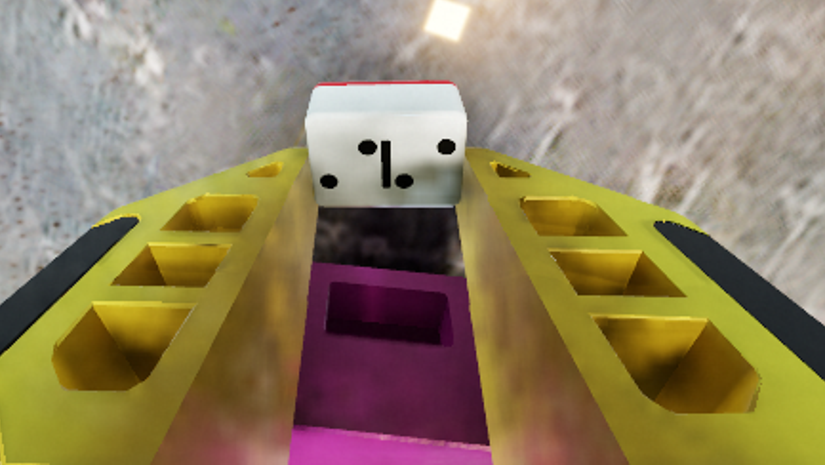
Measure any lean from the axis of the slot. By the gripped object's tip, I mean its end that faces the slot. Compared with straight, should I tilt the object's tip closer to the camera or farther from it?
Closer to the camera.
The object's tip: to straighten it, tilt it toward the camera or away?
Toward, by 4°.
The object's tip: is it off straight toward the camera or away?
Away, by 4°.
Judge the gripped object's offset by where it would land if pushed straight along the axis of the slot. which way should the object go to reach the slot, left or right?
right
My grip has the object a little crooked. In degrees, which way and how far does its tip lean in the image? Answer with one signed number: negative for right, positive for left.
-7°
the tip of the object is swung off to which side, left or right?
right
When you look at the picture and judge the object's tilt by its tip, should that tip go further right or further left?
The tip should go further left.
